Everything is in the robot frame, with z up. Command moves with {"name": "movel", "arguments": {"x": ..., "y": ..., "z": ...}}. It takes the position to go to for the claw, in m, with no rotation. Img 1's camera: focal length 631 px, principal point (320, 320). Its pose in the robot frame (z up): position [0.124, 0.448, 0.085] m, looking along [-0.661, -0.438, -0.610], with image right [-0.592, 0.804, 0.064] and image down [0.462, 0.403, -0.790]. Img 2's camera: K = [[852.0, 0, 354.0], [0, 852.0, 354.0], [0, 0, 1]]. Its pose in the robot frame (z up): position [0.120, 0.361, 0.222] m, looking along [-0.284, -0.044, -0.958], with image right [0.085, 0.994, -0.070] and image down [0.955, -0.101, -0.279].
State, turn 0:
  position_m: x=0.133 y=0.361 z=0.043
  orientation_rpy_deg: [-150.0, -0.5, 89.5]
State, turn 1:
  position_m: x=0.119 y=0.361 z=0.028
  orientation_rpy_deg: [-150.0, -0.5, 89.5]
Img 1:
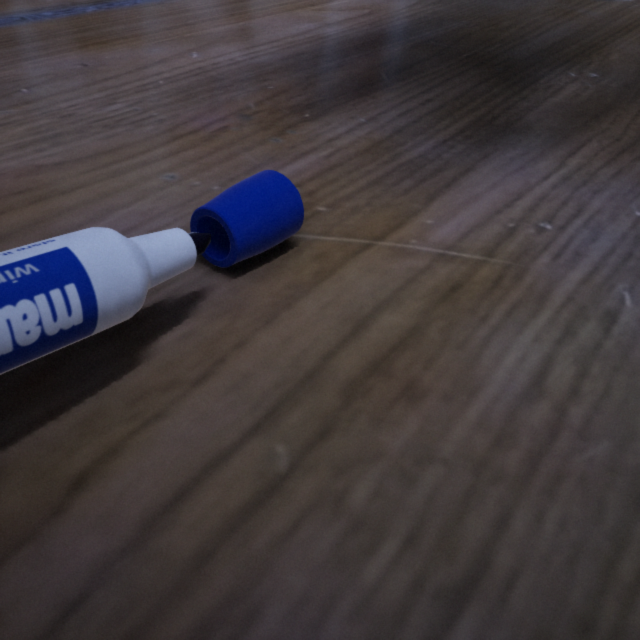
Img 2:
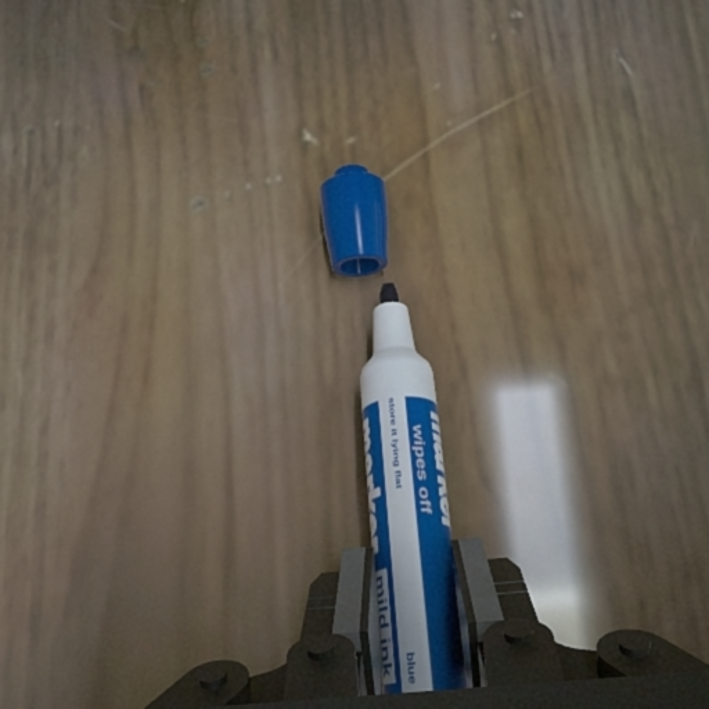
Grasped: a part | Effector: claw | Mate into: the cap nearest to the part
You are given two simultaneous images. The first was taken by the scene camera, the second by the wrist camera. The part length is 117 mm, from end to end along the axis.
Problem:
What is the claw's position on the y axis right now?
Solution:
0.361 m
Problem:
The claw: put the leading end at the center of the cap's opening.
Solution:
{"name": "movel", "arguments": {"x": 0.112, "y": 0.355, "z": 0.023}}
